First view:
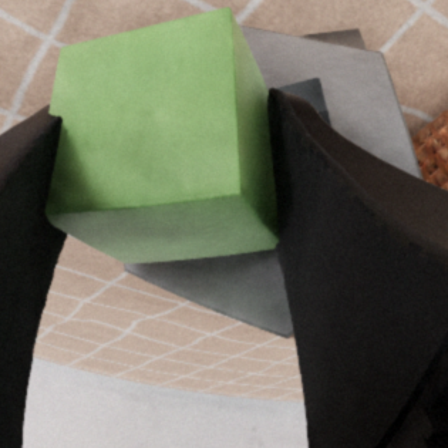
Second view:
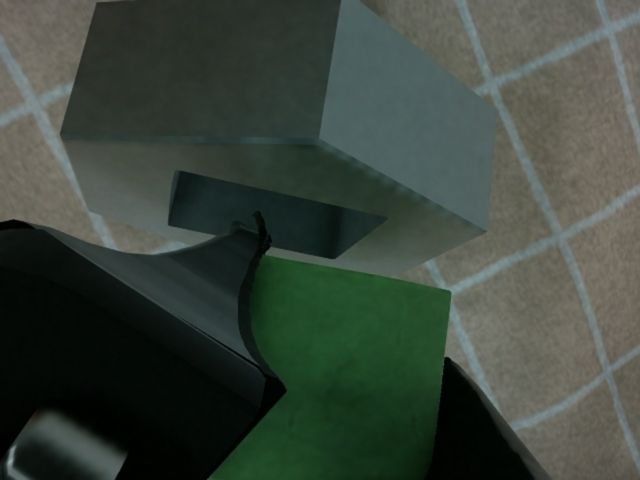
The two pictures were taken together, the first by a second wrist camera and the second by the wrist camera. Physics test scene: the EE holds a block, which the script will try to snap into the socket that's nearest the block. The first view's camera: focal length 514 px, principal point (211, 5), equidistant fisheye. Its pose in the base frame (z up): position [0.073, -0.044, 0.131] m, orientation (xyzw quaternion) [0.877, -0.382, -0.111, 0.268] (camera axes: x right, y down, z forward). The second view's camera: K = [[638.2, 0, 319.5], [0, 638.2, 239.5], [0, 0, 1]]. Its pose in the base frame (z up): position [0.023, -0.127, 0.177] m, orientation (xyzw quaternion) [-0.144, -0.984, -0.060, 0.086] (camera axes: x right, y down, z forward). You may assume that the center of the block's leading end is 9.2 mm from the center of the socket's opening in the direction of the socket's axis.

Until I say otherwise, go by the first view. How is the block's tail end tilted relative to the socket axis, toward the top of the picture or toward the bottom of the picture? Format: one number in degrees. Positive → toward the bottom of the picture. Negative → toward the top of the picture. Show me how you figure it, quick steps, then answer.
Leading end at (201, 183)
30 mm back along its center line: (142, 120)
If it were straight, that would be at (145, 132)
The difference has a component of 12.8 px toward the top of the picture
At about 5.54 px/mm, that's 12.8 / 5.54 = 2.3 mm
Its tail end leans asin(2.3 / 30) = 4° that way, so its leading end points toward the bottom of the picture
Answer: -4
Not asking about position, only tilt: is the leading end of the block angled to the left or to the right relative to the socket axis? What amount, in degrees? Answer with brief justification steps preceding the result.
Leading end at (201, 183)
30 mm back along its center line: (142, 120)
If it were straight, that would be at (145, 132)
The difference has a component of 4.1 px to the left
At about 5.56 px/mm, that's 4.1 / 5.56 = 0.7 mm
Its tail end leans asin(0.7 / 30) = 1° that way, so its leading end points to the right
Answer: right, 1°
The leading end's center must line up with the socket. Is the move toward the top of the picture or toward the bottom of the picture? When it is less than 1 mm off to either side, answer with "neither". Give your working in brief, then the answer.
Leading end at (201, 183), socket at (258, 163)
Gap along the axis ≈ 9.2 mm
Pushed straight in, it lands at (214, 193)
Its miss has a component of 26.2 px toward the bottom of the picture
Scale that way ≈ 4.11 px/mm
Offset = 26.2 / 4.11 = 6.4 mm
Answer: up
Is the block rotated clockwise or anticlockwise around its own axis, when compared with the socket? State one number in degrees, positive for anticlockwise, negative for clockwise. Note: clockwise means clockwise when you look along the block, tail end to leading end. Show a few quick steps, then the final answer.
Across its leading end, its midline runs from (128, 192) to (281, 170)
Matched to the socket, that would run from (128, 196) to (280, 165)
So it's rolled about 3° clockwise
Answer: -3
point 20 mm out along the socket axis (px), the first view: (236, 132)
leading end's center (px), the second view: (323, 275)
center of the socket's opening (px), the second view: (266, 221)
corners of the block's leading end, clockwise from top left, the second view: (215, 267), (246, 244), (454, 286), (376, 297)
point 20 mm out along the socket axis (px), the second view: (247, 326)
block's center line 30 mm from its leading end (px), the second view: (297, 446)
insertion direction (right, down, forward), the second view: [0.15, -0.95, 0.27]
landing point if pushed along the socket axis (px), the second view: (330, 227)
